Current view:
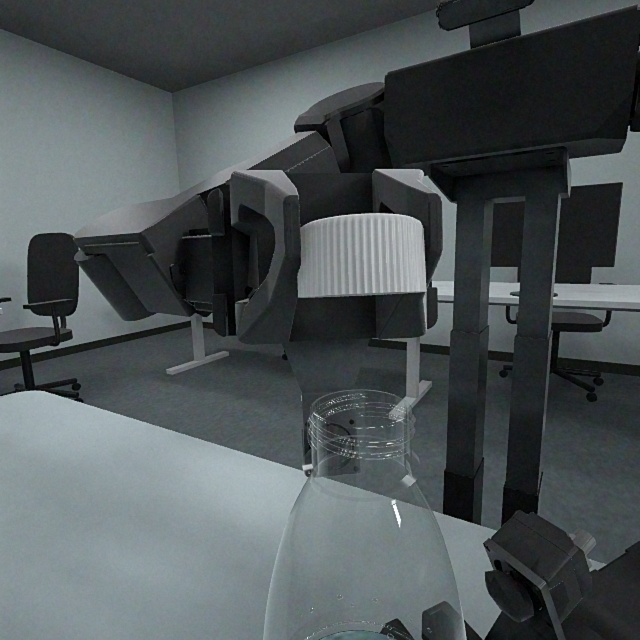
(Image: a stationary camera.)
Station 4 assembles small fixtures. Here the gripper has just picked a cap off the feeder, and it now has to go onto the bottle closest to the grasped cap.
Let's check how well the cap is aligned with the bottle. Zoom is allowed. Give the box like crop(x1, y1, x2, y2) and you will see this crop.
crop(200, 190, 510, 500)
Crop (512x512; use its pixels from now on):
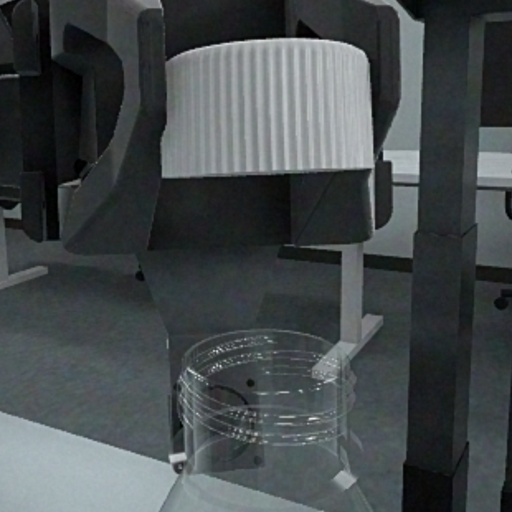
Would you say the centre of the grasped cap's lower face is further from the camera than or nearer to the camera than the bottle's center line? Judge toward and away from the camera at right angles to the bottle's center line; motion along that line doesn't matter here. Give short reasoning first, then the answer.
Lower end at x=266, y=172, bottle at x=265, y=356
Gap along the axis ≈ 30.5 mm
Pushed straight on, it lands at x=267, y=363
Its miss has a component of 6.4 px nearer to the camera
Scale that way ≈ 2.43 px/mm
Offset = 6.4 / 2.43 = 2.6 mm
Answer: nearer
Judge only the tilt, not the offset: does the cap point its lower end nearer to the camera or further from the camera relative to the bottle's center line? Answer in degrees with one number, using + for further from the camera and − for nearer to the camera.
-8
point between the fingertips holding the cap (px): x=273, y=60
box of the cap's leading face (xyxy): [162, 167, 373, 177]
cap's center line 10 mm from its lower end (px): x=263, y=106
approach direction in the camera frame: [0.03, 0.98, 0.18]
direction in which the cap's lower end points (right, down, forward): [0.04, 1.00, 0.04]
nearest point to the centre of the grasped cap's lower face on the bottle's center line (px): x=263, y=170
